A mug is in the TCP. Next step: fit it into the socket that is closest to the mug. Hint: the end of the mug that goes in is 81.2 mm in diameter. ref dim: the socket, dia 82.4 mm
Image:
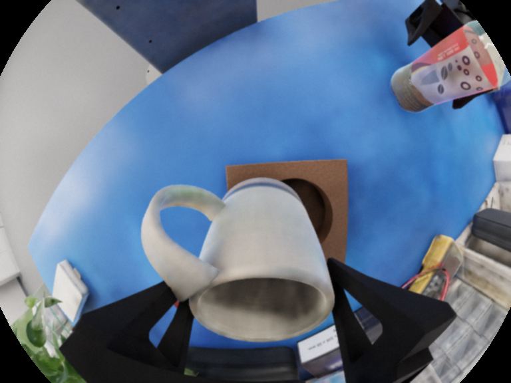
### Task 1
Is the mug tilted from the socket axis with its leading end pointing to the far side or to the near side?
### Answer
near side

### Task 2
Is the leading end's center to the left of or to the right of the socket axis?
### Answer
left

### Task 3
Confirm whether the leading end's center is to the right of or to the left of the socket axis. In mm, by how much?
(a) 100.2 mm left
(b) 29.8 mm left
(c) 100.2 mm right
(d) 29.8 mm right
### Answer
b

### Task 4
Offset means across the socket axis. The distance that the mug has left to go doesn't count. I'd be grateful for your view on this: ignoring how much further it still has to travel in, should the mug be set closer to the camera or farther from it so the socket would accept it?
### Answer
farther

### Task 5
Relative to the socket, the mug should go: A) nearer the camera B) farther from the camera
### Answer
B
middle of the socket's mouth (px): [294, 219]
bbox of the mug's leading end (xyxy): [217, 177, 304, 253]
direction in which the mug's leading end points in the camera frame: [0.01, -0.36, 0.93]
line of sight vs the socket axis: 18°

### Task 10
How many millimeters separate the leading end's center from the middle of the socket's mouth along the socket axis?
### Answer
Unclear at this size: about 6 to 27 mm. A closer look would help.
